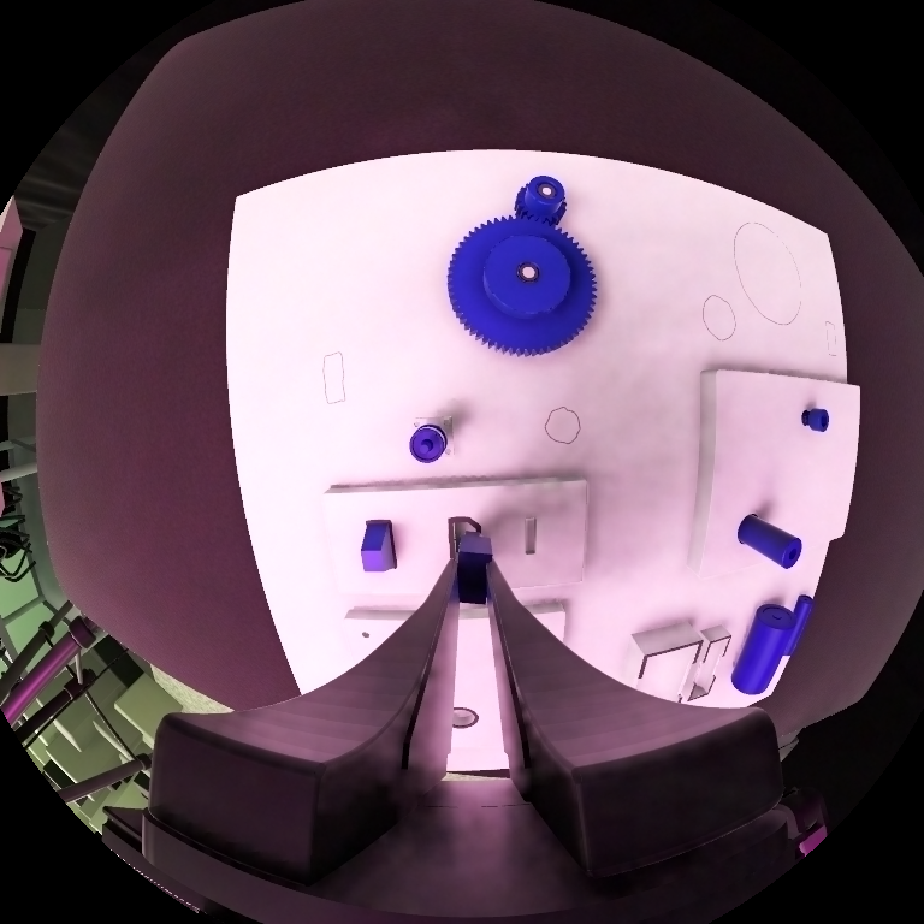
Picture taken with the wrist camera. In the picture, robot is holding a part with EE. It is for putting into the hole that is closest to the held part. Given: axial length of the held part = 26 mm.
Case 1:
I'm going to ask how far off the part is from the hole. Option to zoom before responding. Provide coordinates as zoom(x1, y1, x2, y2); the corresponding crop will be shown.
zoom(410, 490, 540, 620)
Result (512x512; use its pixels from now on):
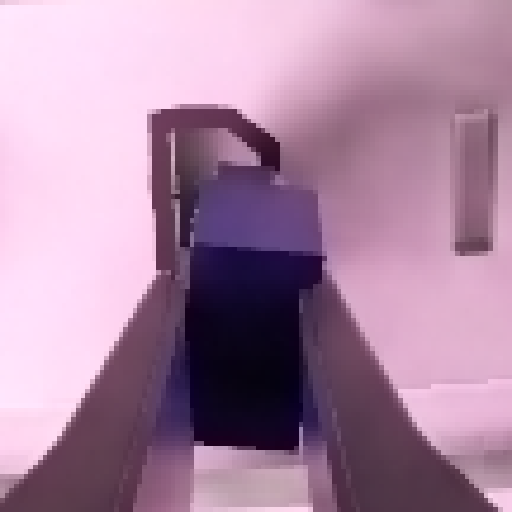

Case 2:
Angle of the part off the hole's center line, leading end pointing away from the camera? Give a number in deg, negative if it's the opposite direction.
1

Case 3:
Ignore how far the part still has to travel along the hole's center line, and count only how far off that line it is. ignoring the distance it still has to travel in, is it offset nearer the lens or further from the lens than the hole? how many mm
further from the lens, 2.2 mm

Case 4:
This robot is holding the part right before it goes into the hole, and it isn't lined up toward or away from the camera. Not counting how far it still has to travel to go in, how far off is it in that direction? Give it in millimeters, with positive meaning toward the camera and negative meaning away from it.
-2.2 mm

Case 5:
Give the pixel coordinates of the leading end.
[246, 236]

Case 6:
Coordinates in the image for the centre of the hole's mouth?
[217, 205]

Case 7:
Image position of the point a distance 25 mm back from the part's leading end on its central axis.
[246, 344]

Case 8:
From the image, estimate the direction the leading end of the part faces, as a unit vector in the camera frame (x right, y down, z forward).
[0.03, -0.17, 0.98]

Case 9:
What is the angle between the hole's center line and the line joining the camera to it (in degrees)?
23 degrees

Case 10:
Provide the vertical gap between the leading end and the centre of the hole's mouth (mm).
3.6 mm

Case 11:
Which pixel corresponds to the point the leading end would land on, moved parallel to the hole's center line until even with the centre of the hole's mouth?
[246, 223]
